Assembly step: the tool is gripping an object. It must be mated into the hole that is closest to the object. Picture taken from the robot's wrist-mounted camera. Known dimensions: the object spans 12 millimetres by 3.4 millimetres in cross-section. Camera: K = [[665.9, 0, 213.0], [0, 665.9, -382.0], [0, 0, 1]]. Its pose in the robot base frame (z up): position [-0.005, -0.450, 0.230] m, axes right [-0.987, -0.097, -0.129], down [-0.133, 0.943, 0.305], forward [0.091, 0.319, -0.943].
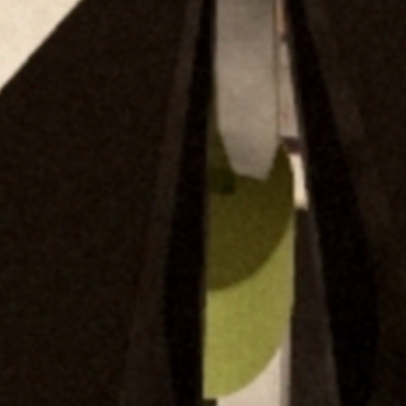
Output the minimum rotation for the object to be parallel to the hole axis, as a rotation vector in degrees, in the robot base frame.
[-1, 0, -1]

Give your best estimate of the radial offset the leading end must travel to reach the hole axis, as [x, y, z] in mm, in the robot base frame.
[9.6, 1.2, -2.4]

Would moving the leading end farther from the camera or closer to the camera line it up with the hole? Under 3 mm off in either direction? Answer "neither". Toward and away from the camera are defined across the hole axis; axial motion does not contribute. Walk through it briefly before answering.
Leading end at (251, 169), hole at (203, 178)
Gap along the axis ≈ 8.0 mm
Pushed straight in, it lands at (251, 199)
Its miss has a component of 21.3 px closer to the camera
Scale that way ≈ 5.75 px/mm
Offset = 21.3 / 5.75 = 3.7 mm
=> farther

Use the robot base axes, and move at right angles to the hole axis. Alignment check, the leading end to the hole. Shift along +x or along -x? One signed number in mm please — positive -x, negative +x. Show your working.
Move right ≈ -9.3 mm, along [-0.98, -0.12, -0.14]
Move farther from the camera ≈ 3.7 mm, along [0.13, 0.02, -0.99]
x: -9.3 × -0.98 + 3.7 × 0.13 = 9.6 mm
=> -9.6

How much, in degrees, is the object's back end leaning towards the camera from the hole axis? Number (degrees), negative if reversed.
-1

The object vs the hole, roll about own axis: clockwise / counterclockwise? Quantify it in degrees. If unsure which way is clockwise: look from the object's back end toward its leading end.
9° clockwise

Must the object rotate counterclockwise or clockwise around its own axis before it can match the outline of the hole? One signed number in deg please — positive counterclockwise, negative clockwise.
9

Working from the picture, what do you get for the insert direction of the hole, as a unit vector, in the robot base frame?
[-0.12, 0.99, 0.00]
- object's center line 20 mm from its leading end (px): (248, 89)
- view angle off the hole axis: 32°
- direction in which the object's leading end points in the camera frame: [0.04, 0.96, 0.29]
